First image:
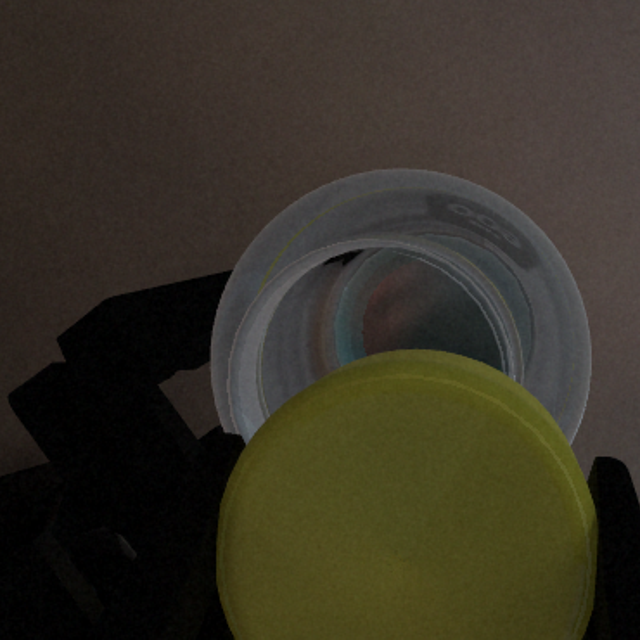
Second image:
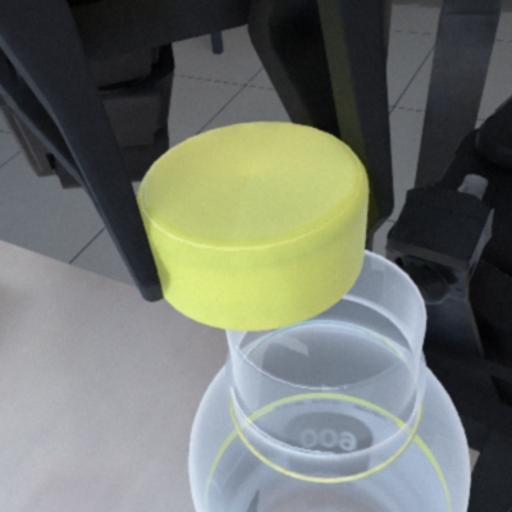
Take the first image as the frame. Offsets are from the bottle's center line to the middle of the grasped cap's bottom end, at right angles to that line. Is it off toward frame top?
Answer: No
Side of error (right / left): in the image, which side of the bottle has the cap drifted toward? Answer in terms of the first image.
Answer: Right
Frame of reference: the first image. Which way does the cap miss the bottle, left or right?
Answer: right
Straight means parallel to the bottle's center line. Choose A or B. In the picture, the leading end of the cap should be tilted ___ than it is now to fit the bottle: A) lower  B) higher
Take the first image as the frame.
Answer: A
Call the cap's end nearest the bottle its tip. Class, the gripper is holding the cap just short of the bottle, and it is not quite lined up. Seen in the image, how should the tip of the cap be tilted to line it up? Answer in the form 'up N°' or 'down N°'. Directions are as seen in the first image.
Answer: down 2°
